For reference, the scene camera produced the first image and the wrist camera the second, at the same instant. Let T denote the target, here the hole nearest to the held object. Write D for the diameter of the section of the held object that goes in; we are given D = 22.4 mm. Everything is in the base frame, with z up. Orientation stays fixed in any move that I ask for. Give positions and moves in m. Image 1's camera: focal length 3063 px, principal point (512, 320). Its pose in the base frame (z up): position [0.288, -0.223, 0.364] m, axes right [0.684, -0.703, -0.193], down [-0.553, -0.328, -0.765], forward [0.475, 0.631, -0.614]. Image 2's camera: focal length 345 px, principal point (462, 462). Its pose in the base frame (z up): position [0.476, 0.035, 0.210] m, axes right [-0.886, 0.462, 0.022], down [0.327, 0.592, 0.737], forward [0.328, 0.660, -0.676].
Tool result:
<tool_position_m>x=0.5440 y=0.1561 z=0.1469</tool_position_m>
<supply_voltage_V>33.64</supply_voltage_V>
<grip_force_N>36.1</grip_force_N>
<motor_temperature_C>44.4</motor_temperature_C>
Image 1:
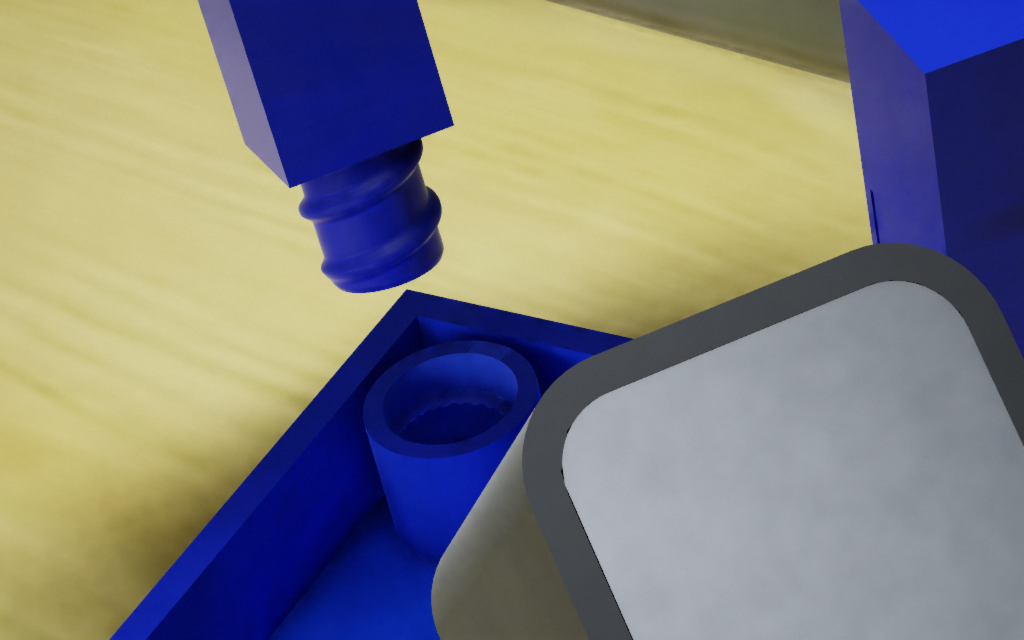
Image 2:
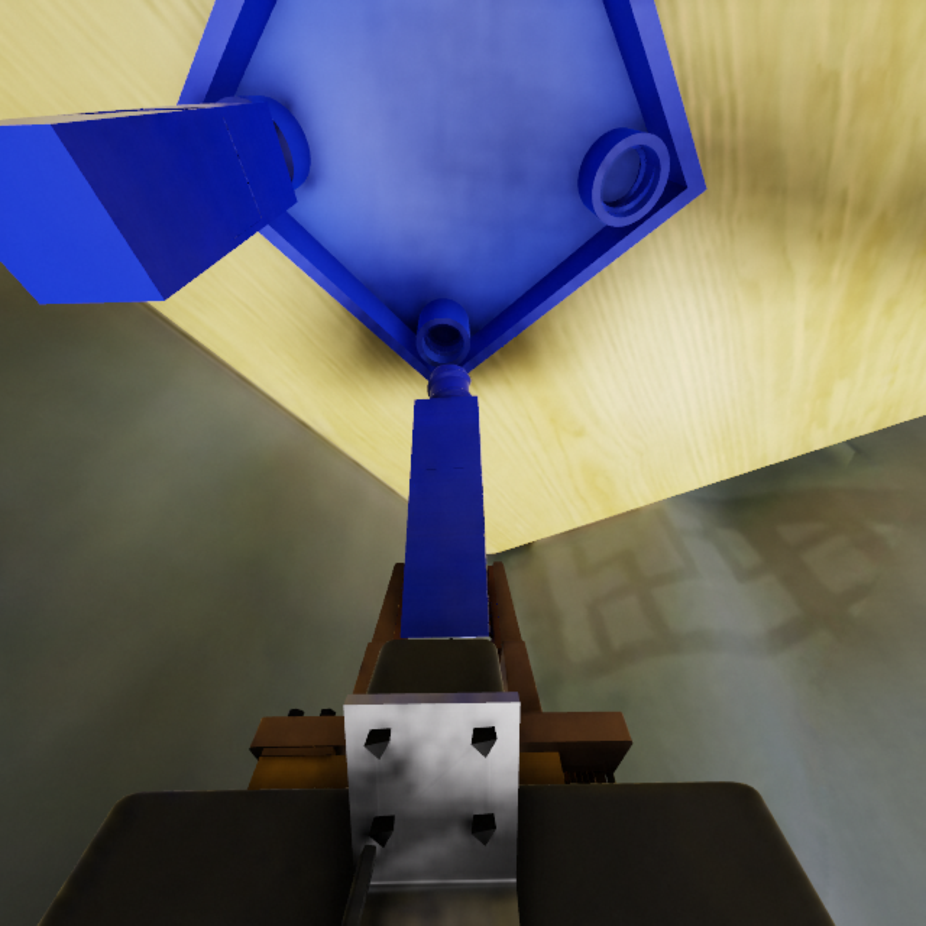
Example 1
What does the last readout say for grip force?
36.1 N
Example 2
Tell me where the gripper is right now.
x=0.5440 y=0.1561 z=0.1469
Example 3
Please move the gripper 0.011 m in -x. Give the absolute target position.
x=0.5330 y=0.1561 z=0.1469
